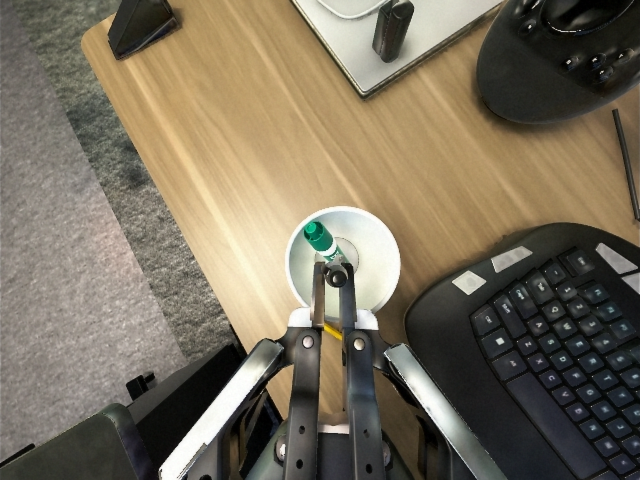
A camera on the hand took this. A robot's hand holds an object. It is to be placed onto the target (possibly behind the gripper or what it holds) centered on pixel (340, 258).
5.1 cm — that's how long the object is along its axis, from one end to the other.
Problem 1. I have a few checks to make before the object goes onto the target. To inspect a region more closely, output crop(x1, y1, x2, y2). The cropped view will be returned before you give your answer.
crop(280, 220, 380, 320)
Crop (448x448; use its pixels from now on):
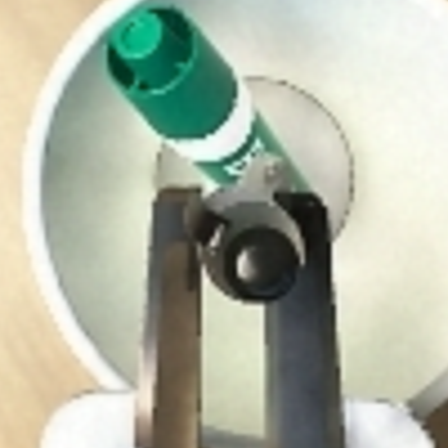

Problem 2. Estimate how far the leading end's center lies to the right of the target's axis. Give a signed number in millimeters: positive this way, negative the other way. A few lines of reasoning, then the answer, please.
Leading end at [234, 226], target at [272, 170]
Gap along the axis ≈ 23.8 mm
Pushed straight on, it lands at [233, 214]
Its miss has a component of 39.2 px left
Scale that way ≈ 5.72 px/mm
Offset = 39.2 / 5.72 = 6.9 mm
=> -6.9

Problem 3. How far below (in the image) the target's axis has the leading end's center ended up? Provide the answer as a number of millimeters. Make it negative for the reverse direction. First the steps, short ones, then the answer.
Leading end at [234, 226], target at [272, 170]
Gap along the axis ≈ 23.8 mm
Pushed straight on, it lands at [233, 214]
Its miss has a component of 44.4 px toward the bottom of the picture
Scale that way ≈ 5.73 px/mm
Offset = 44.4 / 5.73 = 7.7 mm
=> +7.7

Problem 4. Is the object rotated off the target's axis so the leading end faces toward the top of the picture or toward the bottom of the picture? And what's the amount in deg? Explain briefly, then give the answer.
Leading end at [234, 226]
50 mm back along its center line: [260, 264]
If it were straight, that would be at [241, 270]
The difference has a component of 6.3 px toward the top of the picture
At about 11.01 px/mm, that's 6.3 / 11.01 = 0.6 mm
Its rear end leans asin(0.6 / 50) = 1° that way, so its leading end points toward the bottom of the picture
=> 1° down

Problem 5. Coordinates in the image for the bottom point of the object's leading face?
[235, 268]

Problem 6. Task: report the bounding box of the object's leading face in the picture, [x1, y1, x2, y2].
[193, 184, 276, 267]

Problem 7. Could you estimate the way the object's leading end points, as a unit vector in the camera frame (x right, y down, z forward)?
[0.02, 0.08, 1.00]

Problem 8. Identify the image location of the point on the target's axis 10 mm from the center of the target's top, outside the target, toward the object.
[275, 171]

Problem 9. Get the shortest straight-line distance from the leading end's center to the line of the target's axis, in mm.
10.3
